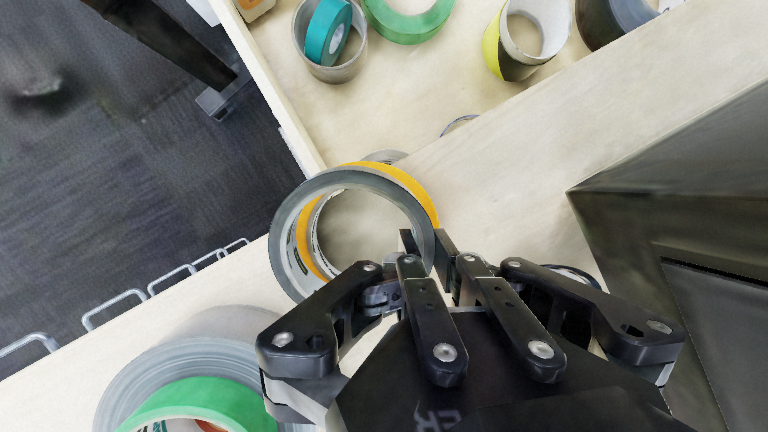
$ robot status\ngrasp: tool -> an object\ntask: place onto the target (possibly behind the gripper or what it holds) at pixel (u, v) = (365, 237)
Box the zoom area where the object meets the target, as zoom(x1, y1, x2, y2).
zoom(260, 140, 540, 420)
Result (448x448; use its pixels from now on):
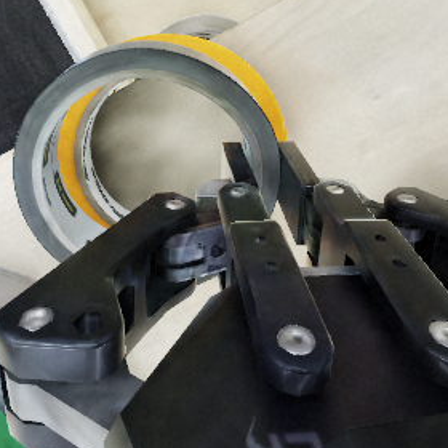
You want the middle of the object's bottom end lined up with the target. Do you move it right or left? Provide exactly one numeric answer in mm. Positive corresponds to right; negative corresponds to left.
7.1
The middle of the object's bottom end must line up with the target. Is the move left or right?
right
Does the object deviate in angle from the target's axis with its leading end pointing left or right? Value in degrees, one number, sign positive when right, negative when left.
1.2
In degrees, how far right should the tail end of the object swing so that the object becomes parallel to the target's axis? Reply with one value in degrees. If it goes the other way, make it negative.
1.2
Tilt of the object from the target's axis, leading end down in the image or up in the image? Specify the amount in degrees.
10.3 degrees up
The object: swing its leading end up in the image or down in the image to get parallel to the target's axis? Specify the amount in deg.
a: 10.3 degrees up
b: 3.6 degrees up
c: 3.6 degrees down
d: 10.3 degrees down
d
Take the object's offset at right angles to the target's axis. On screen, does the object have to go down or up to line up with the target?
Down
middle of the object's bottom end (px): (151, 157)
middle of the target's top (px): (169, 155)
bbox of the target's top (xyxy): [44, 33, 288, 271]
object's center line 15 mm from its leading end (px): (150, 171)
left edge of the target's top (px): (44, 157)
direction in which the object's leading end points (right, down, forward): [-0.06, -0.29, 0.95]
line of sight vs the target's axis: 11.1 degrees
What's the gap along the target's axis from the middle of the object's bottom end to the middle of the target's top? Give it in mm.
Hard to tell from nearly end-on: roughly 11 to 32 mm. A look from the side would help.
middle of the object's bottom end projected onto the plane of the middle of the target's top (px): (152, 150)
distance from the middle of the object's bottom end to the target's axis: 7.5 mm
